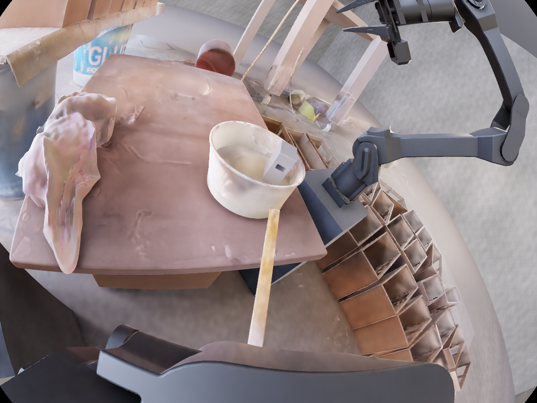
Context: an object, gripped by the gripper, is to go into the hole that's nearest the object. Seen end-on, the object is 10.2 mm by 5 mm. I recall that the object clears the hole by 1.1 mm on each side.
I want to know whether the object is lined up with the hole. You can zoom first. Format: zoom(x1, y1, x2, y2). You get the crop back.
zoom(230, 160, 340, 270)
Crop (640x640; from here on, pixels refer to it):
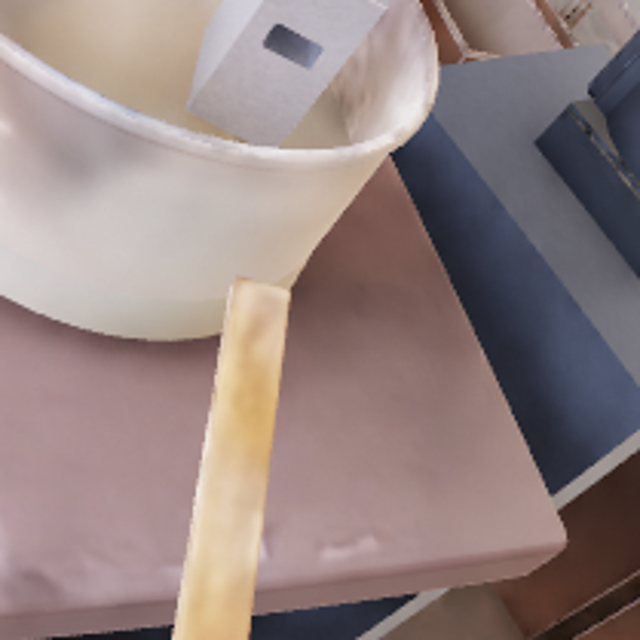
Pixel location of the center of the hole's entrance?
(292, 46)
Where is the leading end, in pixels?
(260, 290)
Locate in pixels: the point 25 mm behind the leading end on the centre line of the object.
(244, 398)
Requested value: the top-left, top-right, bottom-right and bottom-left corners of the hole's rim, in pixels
(276, 21), (325, 48), (308, 70), (259, 45)
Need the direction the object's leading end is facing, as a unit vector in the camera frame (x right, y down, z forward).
[0.12, -0.67, 0.73]
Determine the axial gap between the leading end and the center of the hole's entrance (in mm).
74.9
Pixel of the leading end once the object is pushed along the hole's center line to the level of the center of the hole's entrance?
(294, 46)
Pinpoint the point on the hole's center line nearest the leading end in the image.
(257, 290)
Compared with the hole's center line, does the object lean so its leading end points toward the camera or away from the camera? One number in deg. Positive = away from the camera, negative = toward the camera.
0.9
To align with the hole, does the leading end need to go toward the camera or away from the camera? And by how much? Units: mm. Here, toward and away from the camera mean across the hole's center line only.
0.0 mm
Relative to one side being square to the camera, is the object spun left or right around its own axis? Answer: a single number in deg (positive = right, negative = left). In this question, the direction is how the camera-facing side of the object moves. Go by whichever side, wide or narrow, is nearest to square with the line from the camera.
11.7
